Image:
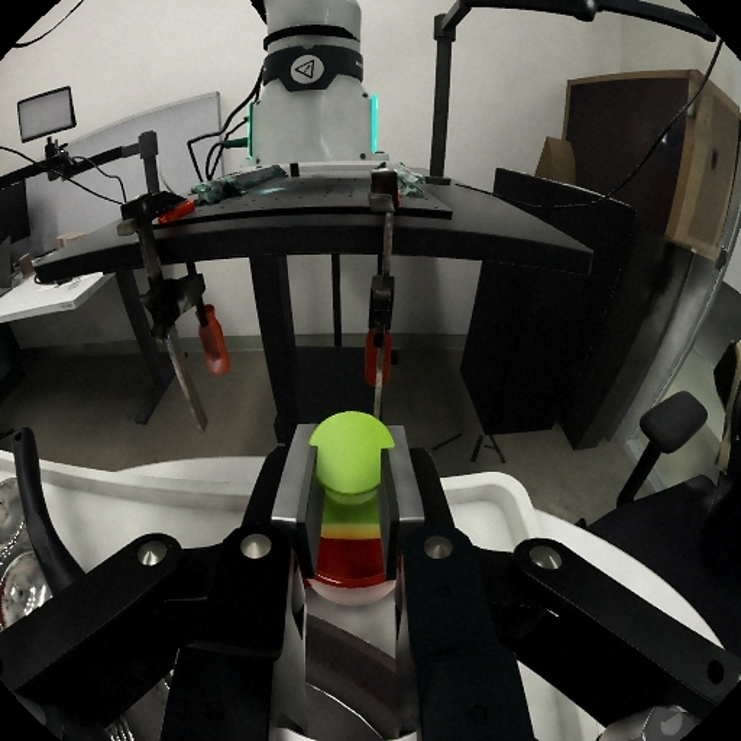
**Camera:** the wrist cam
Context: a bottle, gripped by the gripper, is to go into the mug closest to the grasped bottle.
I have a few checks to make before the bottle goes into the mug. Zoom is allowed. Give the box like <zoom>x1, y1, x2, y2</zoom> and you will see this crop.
<zoom>140, 250, 600, 710</zoom>
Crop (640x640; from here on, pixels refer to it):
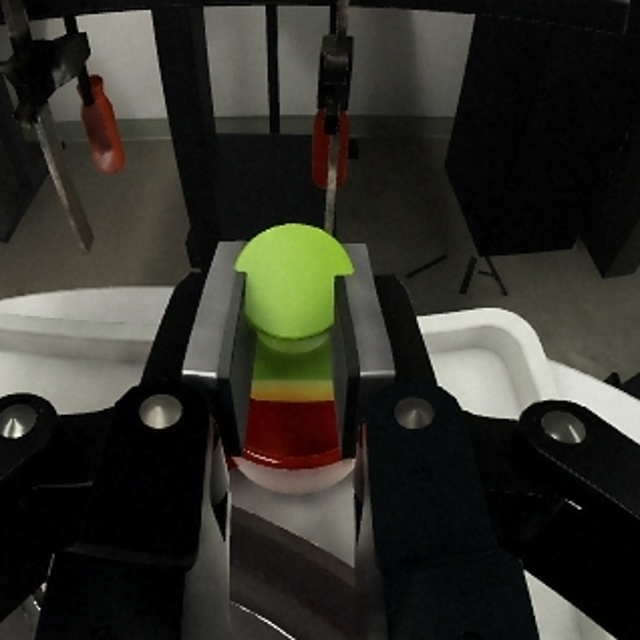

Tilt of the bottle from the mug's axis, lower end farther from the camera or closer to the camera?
Farther

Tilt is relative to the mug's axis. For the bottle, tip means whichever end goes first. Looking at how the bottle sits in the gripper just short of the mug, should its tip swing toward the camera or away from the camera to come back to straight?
Its tip should swing 20° toward the camera.

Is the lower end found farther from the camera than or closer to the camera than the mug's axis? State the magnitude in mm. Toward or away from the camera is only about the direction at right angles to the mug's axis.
4.3 mm closer

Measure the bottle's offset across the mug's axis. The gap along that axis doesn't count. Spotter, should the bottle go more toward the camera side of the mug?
No
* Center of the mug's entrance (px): (294, 365)
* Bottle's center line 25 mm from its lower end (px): (295, 358)
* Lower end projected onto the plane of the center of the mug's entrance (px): (296, 374)
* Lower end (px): (296, 367)
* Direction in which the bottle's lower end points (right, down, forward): [-0.04, 0.53, 0.84]
